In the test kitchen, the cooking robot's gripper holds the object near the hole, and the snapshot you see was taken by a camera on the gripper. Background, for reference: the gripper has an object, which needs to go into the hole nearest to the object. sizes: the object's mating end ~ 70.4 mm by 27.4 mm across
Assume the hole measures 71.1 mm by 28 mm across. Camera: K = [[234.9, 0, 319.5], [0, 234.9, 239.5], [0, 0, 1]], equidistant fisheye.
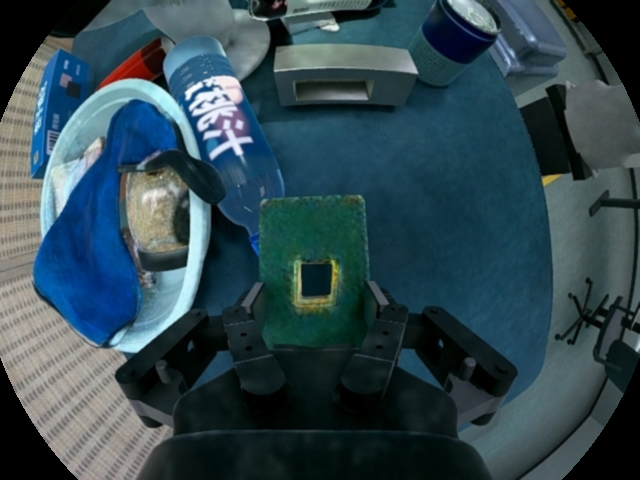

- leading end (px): x=312, y=200
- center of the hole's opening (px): x=333, y=89
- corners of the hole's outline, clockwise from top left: x=292, y=80, x=374, y=79, x=369, y=100, x=295, y=101
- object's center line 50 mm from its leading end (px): x=314, y=272
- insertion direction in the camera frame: [-0.05, -0.99, 0.16]
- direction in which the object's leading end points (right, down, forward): [-0.03, -1.00, 0.08]
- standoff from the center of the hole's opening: 107.4 mm
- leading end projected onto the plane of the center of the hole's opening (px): x=308, y=90
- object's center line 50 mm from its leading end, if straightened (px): x=315, y=272
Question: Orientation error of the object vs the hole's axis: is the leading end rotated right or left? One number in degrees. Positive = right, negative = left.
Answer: 1
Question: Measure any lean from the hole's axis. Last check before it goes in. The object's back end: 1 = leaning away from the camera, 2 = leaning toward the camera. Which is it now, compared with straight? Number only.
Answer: 1
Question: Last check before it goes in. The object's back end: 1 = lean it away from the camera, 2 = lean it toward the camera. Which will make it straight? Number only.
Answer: 2
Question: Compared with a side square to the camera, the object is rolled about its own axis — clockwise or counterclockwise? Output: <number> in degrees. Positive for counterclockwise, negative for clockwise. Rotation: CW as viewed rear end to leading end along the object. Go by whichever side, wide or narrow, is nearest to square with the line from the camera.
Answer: 1
